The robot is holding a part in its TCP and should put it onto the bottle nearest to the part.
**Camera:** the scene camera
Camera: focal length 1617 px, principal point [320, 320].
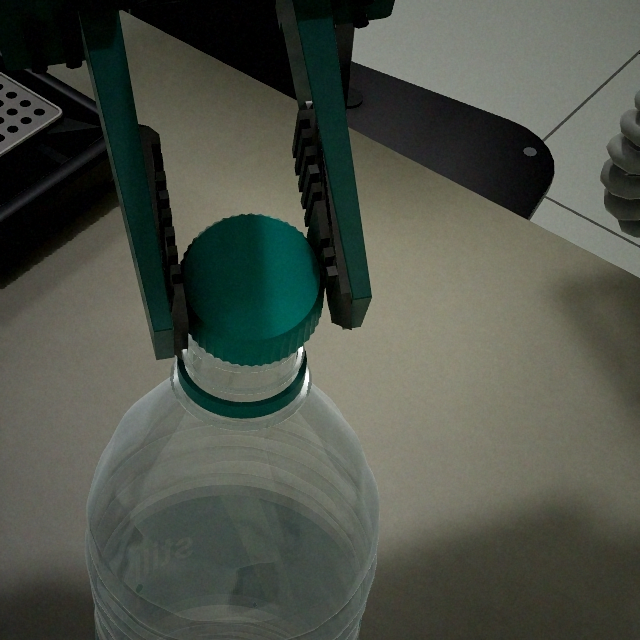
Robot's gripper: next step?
Swing the part's rear end 21° away from the camera, pivoting on its bottom. Move the part 1.1 mm left and 2.6 mm away from the camera. Then push it straight on.
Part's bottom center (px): [250, 298]
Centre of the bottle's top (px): [244, 323]
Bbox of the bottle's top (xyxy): [181, 279, 305, 369]
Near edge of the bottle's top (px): [241, 370]
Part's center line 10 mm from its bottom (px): [251, 280]
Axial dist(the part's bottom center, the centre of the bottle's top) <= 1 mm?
No
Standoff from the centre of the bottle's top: 10.9 mm
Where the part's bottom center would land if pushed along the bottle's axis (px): [248, 332]
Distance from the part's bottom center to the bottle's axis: 2.8 mm
